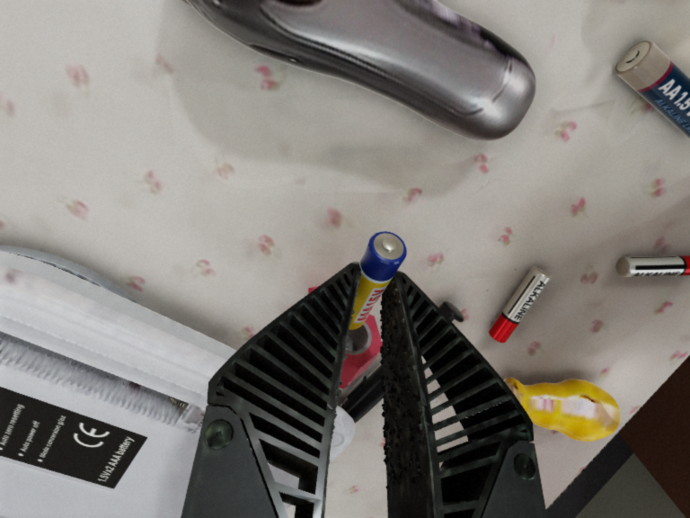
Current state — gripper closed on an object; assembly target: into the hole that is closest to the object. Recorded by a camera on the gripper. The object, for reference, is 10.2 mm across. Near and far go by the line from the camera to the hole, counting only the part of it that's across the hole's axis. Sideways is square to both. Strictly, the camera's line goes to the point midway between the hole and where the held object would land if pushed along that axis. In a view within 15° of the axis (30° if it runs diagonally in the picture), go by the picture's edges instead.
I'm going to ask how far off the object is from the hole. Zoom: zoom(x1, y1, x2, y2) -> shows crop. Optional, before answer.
zoom(260, 230, 410, 380)
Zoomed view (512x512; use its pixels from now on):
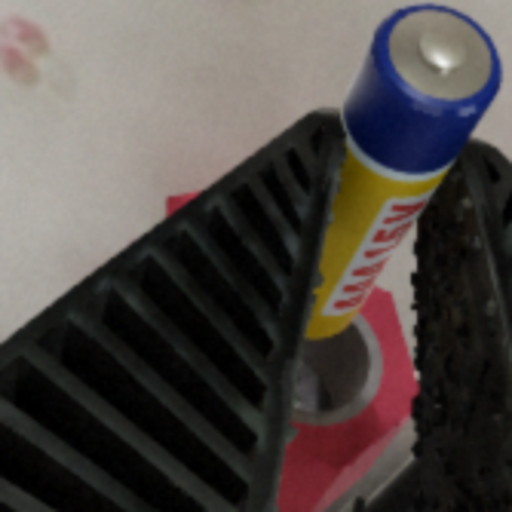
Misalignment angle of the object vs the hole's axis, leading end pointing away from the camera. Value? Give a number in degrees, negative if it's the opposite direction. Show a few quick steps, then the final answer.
If it were straight, the object would be seen about 32° from end-on
It's seen about 28° from end-on
Its back end leans 32 - 28 = 4° towards the camera, so its leading end points away from the camera
So: 4
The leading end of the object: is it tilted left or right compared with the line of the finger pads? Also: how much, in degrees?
0°
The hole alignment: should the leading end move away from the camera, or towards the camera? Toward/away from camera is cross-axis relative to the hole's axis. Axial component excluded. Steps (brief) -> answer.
Leading end at x=308, y=294, hole at x=311, y=354
Gap along the axis ≈ 8.2 mm
Pushed straight in, it lands at x=288, y=330
Its miss has a component of 8.7 px away from the camera
Scale that way ≈ 8.32 px/mm
Offset = 8.7 / 8.32 = 1.0 mm
So: towards
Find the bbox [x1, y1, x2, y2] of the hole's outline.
[252, 300, 369, 412]
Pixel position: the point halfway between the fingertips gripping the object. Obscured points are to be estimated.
x=374, y=147
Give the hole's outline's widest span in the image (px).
122
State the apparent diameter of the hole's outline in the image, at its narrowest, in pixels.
106
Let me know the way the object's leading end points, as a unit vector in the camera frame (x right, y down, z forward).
[-0.22, 0.53, 0.82]
